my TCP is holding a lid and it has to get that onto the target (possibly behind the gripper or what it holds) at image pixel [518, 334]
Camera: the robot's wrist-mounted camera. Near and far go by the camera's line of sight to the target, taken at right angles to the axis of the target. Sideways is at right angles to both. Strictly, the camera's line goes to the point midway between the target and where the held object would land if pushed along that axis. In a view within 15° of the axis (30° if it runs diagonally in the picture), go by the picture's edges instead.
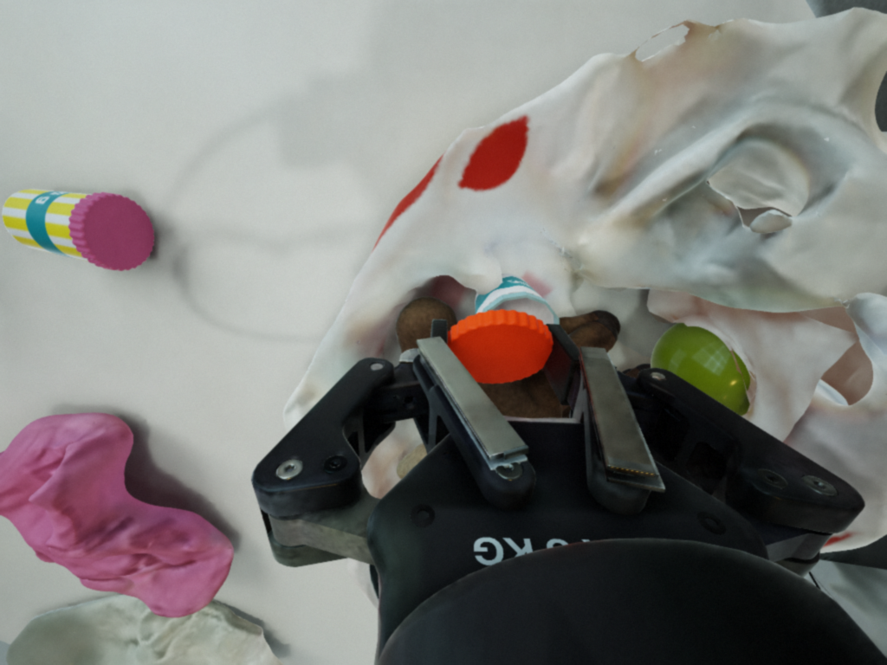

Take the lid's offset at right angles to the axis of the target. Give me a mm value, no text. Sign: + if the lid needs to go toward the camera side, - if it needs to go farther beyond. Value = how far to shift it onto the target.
-11
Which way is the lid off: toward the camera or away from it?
Toward the camera, 11 mm.
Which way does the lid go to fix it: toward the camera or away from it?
Away from the camera, 11 mm.
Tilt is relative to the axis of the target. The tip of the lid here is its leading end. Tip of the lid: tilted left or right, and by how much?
Right by 10.4°
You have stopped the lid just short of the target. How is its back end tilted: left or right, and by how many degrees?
Left, 10.4°
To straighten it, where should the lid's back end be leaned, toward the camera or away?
It should be leaned toward the camera.
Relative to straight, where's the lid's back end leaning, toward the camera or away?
It's leaning away from the camera.
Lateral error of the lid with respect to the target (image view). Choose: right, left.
Left
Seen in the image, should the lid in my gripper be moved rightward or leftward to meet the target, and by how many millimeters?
Rightward, 12 mm
